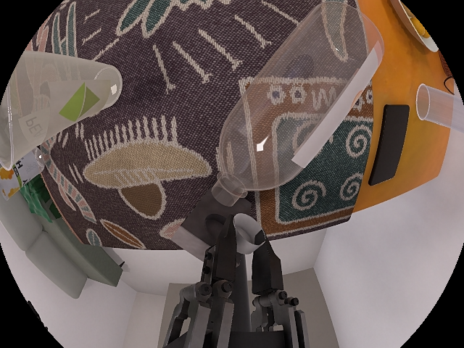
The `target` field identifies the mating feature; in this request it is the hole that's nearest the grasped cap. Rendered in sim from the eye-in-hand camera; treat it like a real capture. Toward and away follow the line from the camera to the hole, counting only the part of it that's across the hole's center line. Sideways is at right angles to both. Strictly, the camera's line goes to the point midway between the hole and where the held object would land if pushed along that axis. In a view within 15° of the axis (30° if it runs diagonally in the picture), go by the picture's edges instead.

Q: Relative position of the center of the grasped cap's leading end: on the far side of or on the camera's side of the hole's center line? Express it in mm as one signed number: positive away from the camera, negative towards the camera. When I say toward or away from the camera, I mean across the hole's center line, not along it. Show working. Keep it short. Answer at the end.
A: Leading end at (238, 239), hole at (222, 229)
Gap along the axis ≈ 7.0 mm
Pushed straight in, it lands at (234, 243)
Its miss has a component of 1.5 px towards the camera
Scale that way ≈ 0.71 px/mm
Offset = 1.5 / 0.71 = 2.1 mm
Answer: -2.1

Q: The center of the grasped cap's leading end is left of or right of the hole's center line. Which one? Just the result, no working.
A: Right

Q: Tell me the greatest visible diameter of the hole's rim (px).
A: 39 px

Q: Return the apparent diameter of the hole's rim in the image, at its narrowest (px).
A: 25 px

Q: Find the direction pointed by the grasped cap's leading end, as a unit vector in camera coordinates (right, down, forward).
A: [-0.57, 0.73, 0.36]
